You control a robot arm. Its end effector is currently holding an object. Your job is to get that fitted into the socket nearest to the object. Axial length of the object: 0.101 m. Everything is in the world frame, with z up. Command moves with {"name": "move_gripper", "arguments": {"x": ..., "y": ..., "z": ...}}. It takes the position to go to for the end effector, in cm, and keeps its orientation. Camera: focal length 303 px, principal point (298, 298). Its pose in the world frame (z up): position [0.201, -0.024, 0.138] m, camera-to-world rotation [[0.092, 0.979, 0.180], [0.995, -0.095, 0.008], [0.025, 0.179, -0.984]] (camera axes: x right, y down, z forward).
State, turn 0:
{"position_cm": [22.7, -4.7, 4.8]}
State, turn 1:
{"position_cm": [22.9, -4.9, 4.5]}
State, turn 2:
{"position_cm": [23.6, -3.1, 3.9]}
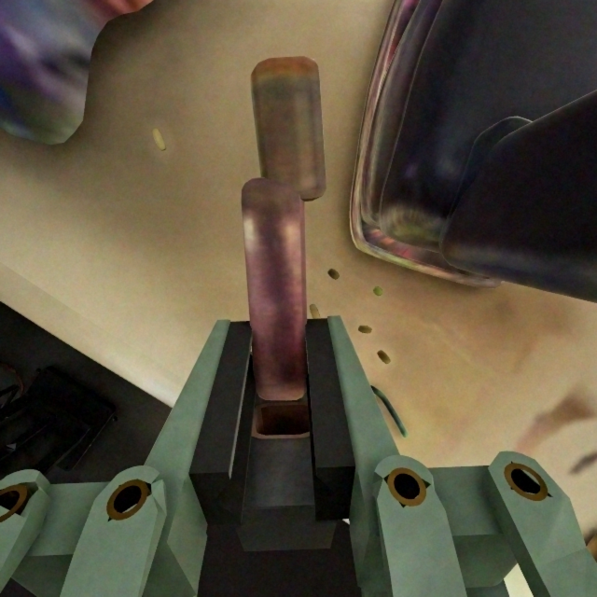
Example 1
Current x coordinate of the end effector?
23.6 cm
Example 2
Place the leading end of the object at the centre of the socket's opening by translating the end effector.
{"name": "move_gripper", "arguments": {"x": 24.7, "y": -3.2, "z": 3.6}}
